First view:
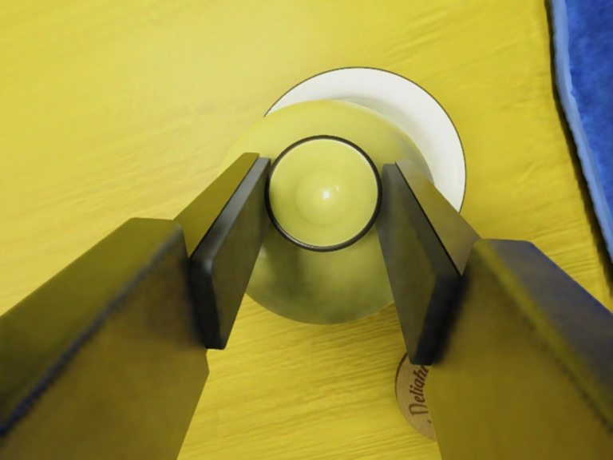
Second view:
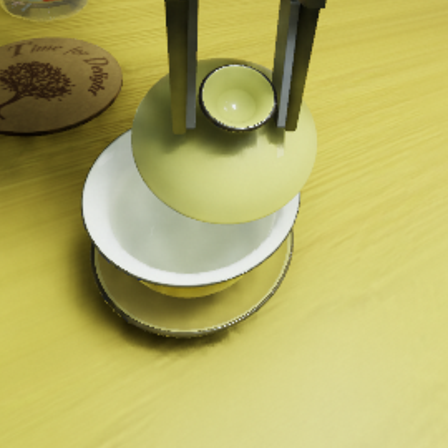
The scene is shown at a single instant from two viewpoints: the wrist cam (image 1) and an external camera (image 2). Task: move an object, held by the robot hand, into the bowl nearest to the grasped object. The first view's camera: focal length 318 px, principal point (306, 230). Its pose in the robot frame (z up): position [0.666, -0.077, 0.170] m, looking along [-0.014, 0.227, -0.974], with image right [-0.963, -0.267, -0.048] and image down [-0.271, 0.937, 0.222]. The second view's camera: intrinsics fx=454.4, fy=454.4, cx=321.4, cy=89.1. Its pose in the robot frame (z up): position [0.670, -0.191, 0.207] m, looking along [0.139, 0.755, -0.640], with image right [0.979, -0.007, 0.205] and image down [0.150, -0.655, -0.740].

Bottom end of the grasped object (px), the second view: (229, 134)
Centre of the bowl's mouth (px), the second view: (197, 184)
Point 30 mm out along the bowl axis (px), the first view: (362, 196)
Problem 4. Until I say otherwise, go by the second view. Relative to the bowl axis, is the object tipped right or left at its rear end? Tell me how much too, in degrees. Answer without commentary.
Right, 3 degrees
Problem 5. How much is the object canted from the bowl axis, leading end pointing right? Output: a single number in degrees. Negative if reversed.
-3
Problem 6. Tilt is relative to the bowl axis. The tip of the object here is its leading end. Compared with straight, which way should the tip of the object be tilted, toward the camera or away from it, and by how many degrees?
Toward the camera, 17°
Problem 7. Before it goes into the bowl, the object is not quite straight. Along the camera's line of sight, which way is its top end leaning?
Toward the camera
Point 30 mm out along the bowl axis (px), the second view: (199, 137)
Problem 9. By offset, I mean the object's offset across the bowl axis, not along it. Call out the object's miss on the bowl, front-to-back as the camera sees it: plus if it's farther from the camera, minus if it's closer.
+7 mm
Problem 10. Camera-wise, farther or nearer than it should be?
Farther
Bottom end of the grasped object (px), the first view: (322, 210)
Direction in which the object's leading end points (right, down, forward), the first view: [0.05, 0.07, 1.00]
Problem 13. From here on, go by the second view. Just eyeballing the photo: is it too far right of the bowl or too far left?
It's too far right.
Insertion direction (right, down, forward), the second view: [-0.20, 0.74, 0.64]
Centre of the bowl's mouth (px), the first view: (353, 187)
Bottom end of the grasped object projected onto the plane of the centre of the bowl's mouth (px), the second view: (225, 172)
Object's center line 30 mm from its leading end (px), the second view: (238, 98)
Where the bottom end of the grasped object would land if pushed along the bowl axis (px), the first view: (322, 200)
